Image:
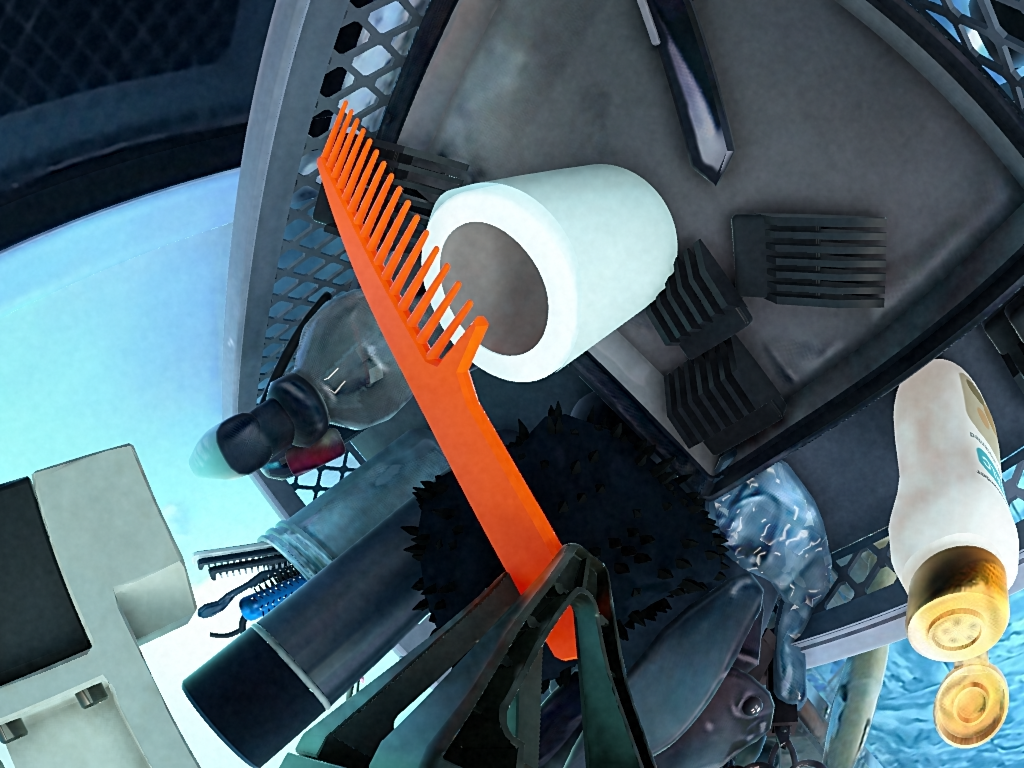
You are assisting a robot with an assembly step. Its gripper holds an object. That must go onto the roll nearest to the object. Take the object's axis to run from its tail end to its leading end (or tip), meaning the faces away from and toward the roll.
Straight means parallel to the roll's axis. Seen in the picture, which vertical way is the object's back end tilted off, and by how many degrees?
Up, 15°

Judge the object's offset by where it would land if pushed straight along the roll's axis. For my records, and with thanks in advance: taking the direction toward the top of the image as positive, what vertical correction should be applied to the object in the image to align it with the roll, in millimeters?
+5 mm

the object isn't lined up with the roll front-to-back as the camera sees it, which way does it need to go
back, away from the camera

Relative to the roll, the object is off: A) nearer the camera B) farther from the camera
A

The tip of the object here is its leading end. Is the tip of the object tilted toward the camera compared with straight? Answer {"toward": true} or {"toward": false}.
{"toward": true}

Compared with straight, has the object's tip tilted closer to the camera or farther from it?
Closer to the camera.

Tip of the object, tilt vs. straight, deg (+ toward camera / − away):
4°
